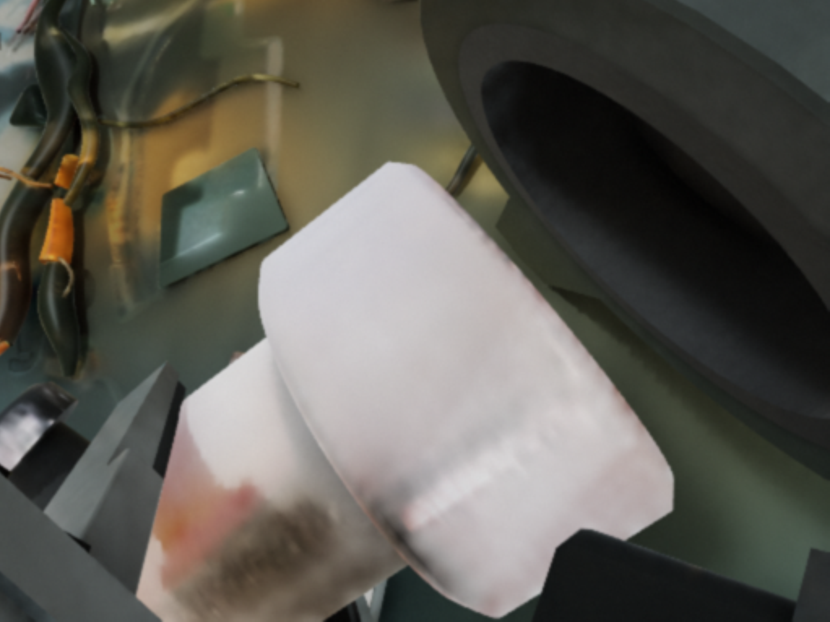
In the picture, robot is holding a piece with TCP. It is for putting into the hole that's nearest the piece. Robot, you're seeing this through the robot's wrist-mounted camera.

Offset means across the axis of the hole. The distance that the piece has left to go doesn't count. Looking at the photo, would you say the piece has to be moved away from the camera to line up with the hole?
No
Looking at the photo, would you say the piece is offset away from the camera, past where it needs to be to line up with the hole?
Yes
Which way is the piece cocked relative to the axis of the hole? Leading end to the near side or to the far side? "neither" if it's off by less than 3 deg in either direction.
neither
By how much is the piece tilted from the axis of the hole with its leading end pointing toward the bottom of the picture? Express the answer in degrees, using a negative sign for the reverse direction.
1
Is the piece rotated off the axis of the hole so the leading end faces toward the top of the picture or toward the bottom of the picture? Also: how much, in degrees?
Down, 1 deg
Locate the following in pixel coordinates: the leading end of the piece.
(522, 307)
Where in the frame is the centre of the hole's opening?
(622, 232)
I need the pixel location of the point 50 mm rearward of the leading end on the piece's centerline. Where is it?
(310, 457)
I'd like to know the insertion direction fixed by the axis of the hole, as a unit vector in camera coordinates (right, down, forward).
[0.77, -0.63, -0.12]
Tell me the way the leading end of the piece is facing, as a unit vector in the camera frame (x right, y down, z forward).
[0.78, -0.61, -0.13]
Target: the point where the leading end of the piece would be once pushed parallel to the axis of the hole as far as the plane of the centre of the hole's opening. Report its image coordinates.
(618, 235)
